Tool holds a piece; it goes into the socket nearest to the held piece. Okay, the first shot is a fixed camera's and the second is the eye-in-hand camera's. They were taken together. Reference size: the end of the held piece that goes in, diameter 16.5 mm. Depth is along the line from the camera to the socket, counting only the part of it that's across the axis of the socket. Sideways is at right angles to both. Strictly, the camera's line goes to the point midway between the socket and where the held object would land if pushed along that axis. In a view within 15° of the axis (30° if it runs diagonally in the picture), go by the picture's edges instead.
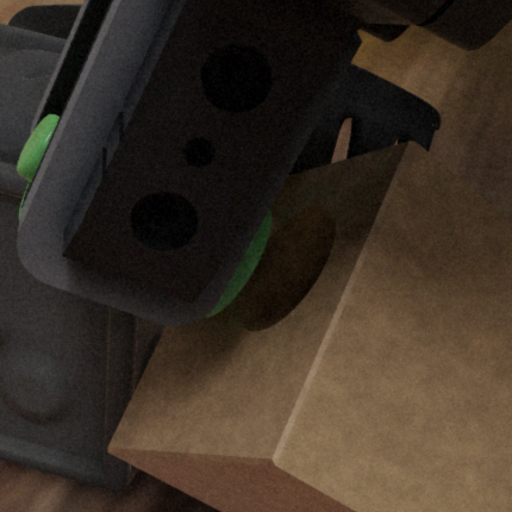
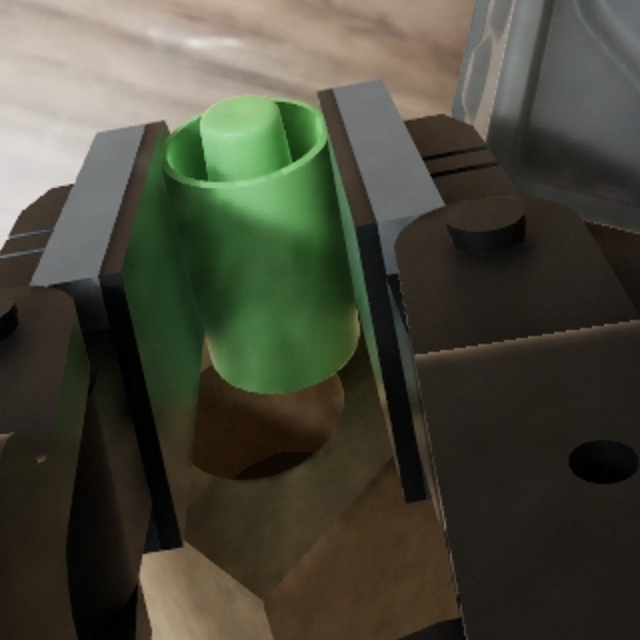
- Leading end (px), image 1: [234, 260]
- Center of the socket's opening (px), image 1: [285, 267]
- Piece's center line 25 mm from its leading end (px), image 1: [48, 151]
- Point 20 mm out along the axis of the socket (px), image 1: [149, 173]
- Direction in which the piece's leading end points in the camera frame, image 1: [0.76, 0.44, 0.48]
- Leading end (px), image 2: [285, 341]
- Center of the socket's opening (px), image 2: [258, 407]
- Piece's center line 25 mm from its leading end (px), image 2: [242, 130]
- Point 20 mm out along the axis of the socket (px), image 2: [216, 252]
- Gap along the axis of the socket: 3.8 mm
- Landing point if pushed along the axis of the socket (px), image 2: [292, 368]
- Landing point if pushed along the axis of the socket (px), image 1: [257, 276]

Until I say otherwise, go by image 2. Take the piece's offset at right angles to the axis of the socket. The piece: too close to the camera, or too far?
Too far

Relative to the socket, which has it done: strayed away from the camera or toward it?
away

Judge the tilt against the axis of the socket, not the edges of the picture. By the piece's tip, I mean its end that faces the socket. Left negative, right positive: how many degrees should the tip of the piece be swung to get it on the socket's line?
2°

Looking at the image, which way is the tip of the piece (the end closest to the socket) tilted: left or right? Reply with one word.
left

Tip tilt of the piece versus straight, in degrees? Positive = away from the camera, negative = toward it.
-4°

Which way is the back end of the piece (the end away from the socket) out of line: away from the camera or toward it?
Away from the camera

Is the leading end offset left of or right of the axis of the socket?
Right

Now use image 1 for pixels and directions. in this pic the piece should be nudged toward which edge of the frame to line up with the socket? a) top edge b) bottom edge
a

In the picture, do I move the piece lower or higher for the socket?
Move it higher in the picture.
